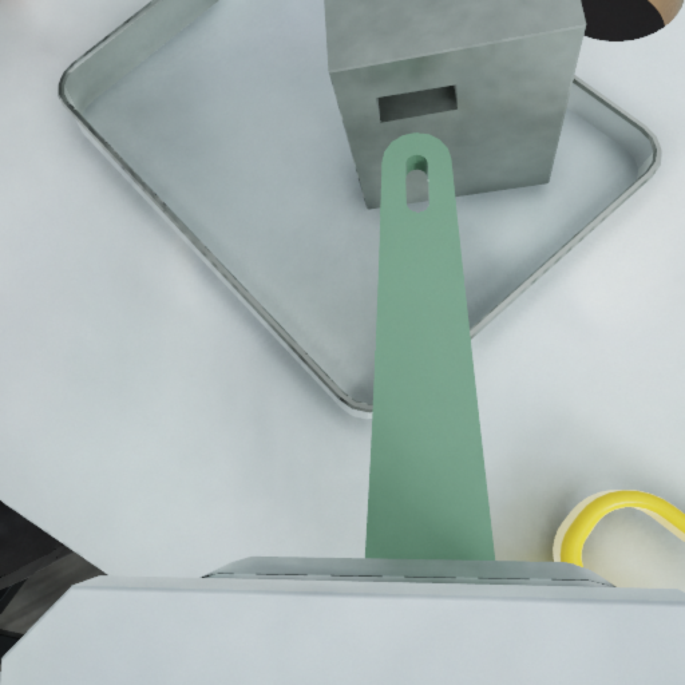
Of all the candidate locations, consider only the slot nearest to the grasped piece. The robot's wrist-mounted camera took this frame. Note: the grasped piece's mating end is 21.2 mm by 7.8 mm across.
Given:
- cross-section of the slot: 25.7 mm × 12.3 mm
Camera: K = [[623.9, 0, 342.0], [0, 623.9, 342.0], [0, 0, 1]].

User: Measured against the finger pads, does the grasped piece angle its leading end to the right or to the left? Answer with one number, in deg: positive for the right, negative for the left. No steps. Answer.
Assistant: 0

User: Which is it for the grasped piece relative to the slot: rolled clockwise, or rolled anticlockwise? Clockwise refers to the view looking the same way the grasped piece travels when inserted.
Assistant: clockwise

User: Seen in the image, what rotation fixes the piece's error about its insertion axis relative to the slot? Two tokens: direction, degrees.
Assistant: anticlockwise 4

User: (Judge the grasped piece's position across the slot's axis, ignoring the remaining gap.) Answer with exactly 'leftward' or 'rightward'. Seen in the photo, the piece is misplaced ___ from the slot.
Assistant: leftward

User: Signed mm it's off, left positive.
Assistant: 1.9 mm

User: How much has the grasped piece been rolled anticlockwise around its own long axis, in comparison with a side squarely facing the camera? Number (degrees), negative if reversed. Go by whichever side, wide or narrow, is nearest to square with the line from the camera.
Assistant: -2

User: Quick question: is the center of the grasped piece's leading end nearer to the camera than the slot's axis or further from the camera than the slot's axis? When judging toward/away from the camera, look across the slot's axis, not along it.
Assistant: nearer

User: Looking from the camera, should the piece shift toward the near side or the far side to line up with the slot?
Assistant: Far side

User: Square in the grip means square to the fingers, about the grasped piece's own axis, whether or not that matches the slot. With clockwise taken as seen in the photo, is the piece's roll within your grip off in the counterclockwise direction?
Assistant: No

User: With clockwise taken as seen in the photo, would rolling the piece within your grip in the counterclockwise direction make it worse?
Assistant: No
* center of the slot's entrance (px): [417, 104]
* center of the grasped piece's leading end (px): [415, 140]
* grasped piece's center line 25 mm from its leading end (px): [417, 210]
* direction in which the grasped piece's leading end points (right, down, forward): [0.01, -0.94, 0.33]
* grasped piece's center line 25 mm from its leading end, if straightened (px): [423, 210]
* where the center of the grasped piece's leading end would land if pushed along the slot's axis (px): [411, 101]
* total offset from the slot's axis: 2.6 mm
